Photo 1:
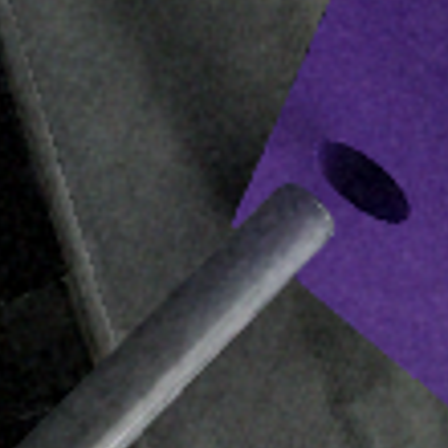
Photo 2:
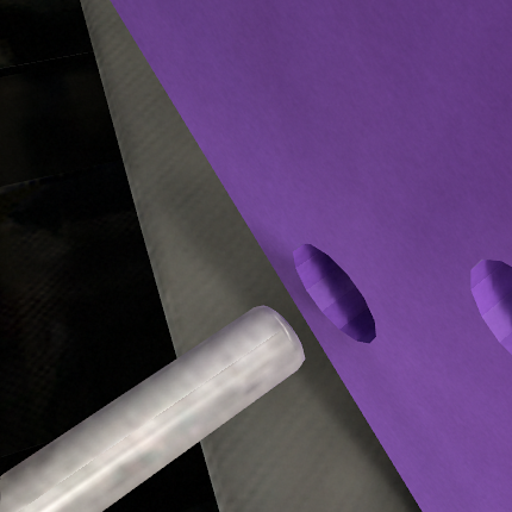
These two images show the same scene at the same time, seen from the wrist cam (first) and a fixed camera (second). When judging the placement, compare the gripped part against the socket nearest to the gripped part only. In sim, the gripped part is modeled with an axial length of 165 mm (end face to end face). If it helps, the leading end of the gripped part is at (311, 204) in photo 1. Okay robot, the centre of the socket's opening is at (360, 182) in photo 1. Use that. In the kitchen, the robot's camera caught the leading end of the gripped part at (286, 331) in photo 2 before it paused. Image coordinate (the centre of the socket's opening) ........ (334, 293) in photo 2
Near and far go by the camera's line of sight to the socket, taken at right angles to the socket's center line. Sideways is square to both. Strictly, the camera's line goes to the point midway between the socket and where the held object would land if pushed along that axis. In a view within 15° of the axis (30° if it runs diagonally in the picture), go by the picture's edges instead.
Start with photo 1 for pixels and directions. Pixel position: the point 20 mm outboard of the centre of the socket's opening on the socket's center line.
(261, 297)
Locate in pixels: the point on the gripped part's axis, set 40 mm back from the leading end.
(87, 431)
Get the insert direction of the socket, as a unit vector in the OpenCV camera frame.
[0.66, -0.71, 0.26]
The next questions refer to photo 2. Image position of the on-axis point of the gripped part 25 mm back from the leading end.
(76, 474)
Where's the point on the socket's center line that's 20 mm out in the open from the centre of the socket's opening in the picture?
(183, 404)
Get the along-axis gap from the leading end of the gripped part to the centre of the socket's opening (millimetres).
6.0 mm
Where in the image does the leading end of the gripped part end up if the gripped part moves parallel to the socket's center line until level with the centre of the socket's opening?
(328, 301)
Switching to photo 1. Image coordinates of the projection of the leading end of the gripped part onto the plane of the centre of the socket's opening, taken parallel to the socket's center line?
(340, 171)
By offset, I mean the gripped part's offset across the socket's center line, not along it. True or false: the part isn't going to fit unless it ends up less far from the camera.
True
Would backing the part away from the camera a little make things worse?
Yes
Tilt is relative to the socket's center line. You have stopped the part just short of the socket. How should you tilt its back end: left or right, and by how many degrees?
Right, 3°
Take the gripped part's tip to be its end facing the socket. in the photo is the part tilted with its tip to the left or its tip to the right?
right
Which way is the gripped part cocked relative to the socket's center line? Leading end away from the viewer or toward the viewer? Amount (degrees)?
away, 1°
